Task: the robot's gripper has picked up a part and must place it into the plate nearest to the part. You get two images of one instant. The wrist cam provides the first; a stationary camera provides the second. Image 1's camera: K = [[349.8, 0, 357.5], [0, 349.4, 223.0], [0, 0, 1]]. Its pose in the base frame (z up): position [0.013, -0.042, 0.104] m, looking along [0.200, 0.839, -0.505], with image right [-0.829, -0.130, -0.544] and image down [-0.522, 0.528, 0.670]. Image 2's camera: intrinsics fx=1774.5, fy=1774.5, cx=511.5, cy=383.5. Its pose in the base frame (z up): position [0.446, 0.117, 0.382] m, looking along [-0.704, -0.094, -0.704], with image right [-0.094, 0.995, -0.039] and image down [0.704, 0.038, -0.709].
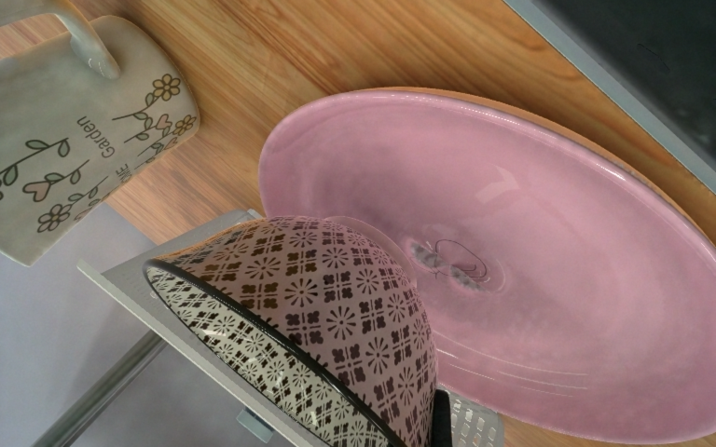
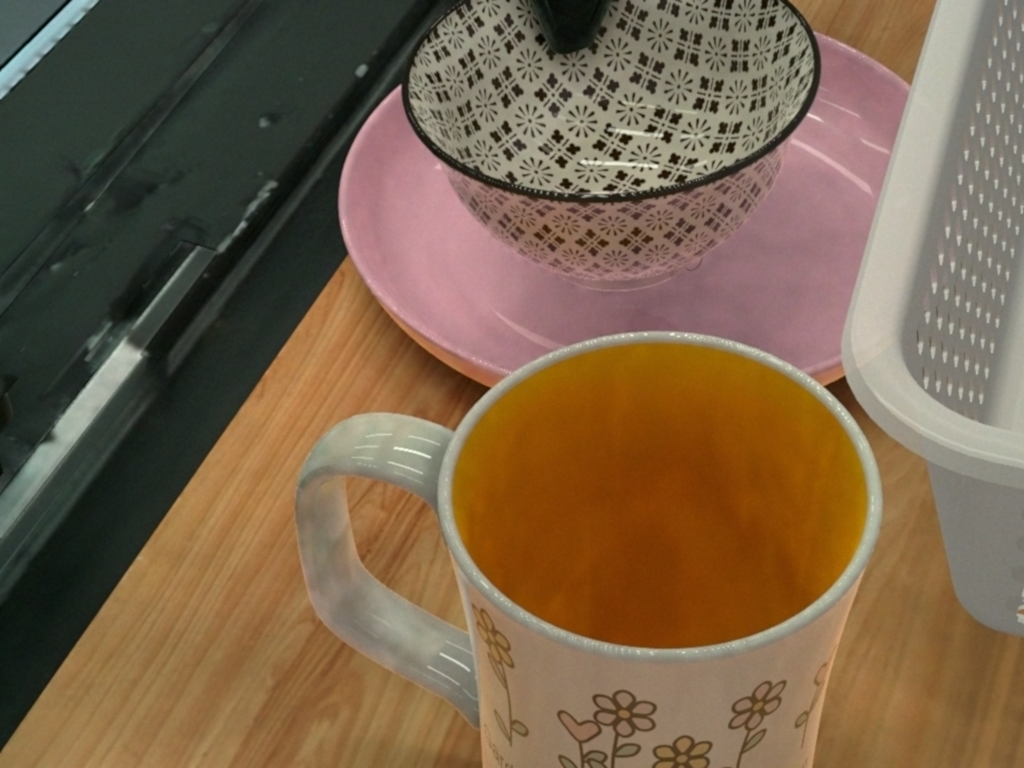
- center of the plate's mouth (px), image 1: (429, 302)

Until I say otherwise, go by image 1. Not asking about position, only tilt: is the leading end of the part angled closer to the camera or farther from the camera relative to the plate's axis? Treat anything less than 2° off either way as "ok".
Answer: farther
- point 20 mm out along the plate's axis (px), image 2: (652, 125)
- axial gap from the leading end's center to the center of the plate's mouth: 4 mm
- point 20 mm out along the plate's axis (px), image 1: (408, 339)

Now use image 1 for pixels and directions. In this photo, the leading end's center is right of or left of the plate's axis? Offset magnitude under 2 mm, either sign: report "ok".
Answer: left

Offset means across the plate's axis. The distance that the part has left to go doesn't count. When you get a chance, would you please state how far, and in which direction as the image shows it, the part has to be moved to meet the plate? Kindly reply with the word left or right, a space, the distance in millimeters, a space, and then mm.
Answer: right 34 mm
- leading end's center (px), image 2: (620, 236)
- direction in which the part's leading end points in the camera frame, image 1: [0.53, -0.64, 0.55]
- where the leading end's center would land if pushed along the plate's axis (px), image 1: (369, 253)

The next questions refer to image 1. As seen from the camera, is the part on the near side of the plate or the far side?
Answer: near
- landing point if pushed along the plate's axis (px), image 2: (620, 245)
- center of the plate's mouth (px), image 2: (651, 176)
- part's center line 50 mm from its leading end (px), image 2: (611, 100)
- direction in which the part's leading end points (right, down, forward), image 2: [0.10, 0.71, 0.70]
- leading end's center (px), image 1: (364, 259)

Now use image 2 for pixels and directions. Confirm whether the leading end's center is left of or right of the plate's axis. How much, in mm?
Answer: left, 9 mm

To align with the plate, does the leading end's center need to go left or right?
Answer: right
